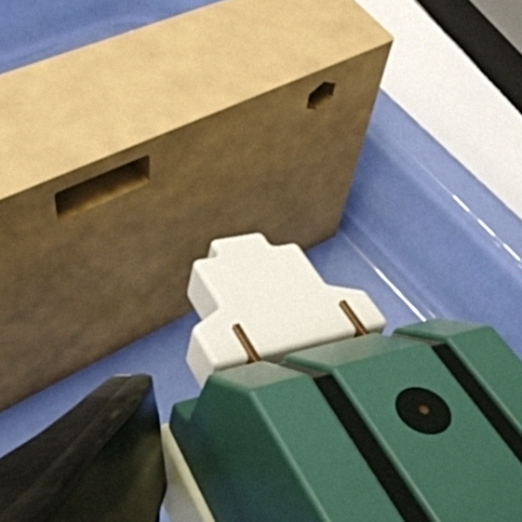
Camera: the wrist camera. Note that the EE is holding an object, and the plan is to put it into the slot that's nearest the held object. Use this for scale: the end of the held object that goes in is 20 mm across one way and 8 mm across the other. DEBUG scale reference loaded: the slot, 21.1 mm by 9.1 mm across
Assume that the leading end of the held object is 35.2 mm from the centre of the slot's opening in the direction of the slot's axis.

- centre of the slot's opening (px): (104, 187)
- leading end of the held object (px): (232, 252)
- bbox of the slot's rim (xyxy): [54, 153, 149, 222]
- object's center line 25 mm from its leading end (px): (298, 354)
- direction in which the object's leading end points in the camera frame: [-0.48, -0.65, 0.59]
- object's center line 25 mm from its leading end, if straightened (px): (317, 358)
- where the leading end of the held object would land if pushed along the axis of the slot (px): (128, 124)
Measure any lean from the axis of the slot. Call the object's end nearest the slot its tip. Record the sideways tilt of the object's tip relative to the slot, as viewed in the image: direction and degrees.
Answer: Right, 5°
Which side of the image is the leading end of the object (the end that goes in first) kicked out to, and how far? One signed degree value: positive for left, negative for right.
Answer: -5°
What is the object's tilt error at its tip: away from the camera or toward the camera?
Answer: The tip is off by 13° away from the camera.
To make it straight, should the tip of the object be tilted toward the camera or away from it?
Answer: The tip should be tilted 13° toward the camera.
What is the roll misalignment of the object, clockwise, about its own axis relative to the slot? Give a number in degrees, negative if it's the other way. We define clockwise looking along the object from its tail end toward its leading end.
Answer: 12
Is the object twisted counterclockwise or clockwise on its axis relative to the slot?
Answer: clockwise
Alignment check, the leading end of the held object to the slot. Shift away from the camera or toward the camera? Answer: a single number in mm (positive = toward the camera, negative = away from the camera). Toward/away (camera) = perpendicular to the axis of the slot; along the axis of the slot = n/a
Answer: -12.0
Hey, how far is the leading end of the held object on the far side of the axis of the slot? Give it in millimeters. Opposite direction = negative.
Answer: -12.0
